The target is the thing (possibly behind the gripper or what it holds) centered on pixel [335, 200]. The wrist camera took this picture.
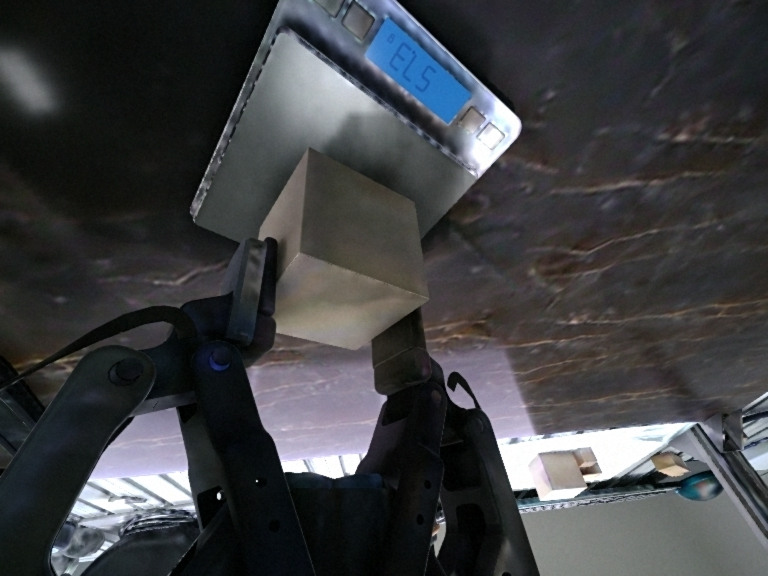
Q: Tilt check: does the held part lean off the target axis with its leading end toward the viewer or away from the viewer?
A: toward
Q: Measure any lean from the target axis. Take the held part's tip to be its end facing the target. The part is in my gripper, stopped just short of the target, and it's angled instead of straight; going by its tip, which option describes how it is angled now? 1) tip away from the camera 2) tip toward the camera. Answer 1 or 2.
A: 2
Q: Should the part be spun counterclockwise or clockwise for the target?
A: Clockwise
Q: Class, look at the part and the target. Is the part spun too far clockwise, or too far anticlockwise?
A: anticlockwise
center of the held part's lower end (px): (335, 214)
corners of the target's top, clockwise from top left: (278, 21), (482, 178), (366, 297), (190, 223)
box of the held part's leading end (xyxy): [259, 145, 414, 262]
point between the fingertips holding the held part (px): (331, 274)
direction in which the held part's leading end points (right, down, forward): [-0.06, -0.83, 0.55]
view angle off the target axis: 32°
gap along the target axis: 11.5 mm
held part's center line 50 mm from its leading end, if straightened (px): (335, 297)
